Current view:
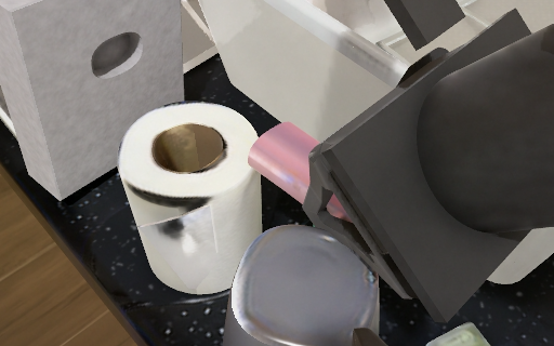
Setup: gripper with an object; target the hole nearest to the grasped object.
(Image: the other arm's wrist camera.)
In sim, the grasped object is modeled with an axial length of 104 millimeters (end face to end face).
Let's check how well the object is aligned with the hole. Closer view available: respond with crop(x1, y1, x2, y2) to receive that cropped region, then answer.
crop(40, 0, 360, 320)
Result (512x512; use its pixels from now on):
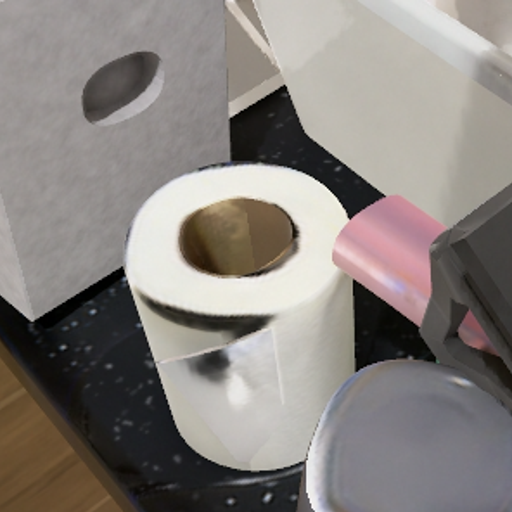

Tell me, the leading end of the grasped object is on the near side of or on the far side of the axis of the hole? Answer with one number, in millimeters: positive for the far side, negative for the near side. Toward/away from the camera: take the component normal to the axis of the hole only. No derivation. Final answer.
-3

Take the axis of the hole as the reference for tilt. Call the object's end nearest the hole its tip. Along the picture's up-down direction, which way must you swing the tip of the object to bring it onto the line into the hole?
Downward

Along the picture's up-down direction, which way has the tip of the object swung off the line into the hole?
Upward
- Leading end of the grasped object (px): x=369, y=230
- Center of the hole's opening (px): x=124, y=88
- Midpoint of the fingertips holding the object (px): x=471, y=309
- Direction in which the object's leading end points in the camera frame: [-0.72, -0.53, 0.45]

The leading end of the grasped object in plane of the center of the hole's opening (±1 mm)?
No
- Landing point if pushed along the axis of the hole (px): x=125, y=77
